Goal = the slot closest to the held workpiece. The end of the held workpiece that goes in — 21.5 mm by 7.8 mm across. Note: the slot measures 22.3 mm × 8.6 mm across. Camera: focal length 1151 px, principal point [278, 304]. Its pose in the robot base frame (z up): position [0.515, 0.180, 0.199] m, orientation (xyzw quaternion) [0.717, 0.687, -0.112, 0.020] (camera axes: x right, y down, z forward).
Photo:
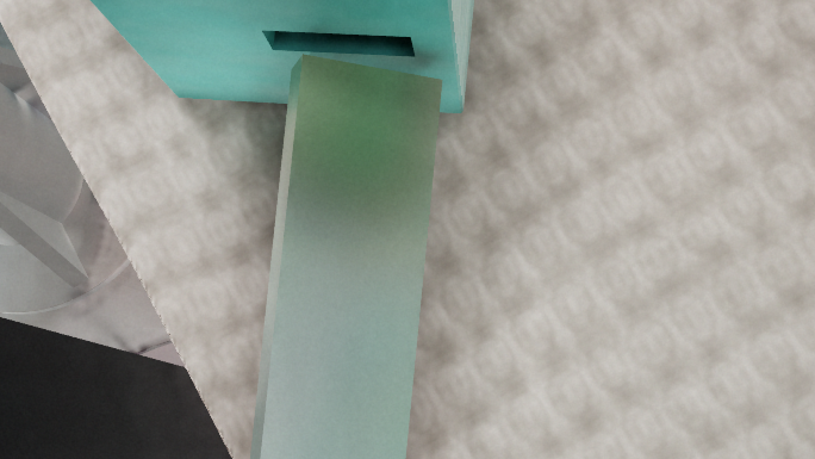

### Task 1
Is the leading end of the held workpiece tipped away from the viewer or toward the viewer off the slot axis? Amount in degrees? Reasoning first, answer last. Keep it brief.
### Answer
If it were straight, the held workpiece would be seen about 72° from end-on
It's seen about 72° from end-on
Its back end leans 72 - 72 = 0°
So: 0°

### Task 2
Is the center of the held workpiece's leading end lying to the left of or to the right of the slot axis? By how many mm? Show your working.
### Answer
Leading end at [366, 73], slot at [339, 43]
Gap along the axis ≈ 4.2 mm
Pushed straight in, it lands at [369, 46]
Its miss has a component of 30.2 px to the right
Scale that way ≈ 6.66 px/mm
Offset = 30.2 / 6.66 = 4.5 mm
So: 4.5 mm right

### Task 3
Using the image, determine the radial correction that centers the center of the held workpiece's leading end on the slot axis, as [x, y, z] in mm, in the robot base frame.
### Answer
[-0.7, -4.5, 0.5]

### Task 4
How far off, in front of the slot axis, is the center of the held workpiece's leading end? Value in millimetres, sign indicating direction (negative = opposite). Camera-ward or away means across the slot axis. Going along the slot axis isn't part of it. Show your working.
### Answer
Leading end at [366, 73], slot at [339, 43]
Gap along the axis ≈ 4.2 mm
Pushed straight in, it lands at [369, 46]
Its miss has a component of 0.5 px toward the viewer
Scale that way ≈ 2.23 px/mm
Offset = 0.5 / 2.23 = 0.2 mm
So: +0.2

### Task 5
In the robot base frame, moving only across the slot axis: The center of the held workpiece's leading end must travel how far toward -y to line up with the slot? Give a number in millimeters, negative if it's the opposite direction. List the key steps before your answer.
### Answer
Move to the right ≈ -4.5 mm, along [0.14, 0.98, -0.16]
Move away from the viewer ≈ 0.2 mm, along [-0.02, -0.16, -0.99]
y: -4.5 × 0.98 + 0.2 × -0.16 = -4.4 mm
So: +4.4

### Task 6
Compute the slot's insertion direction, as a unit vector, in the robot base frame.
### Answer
[-0.99, 0.15, 0.00]

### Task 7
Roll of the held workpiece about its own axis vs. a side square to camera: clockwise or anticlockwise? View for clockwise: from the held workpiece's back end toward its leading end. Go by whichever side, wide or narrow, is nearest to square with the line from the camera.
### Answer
Clockwise

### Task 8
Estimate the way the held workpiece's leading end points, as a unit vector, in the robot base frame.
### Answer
[-0.99, 0.14, 0.00]

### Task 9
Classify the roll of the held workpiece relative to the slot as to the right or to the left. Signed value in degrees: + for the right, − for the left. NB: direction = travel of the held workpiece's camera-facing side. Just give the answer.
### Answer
+23
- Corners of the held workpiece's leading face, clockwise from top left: [302, 54], [443, 78], [425, 91], [291, 69]
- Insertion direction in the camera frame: [0.11, -0.99, 0.11]
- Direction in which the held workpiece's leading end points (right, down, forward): [0.11, -0.99, 0.10]
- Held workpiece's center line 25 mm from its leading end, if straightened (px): [348, 237]
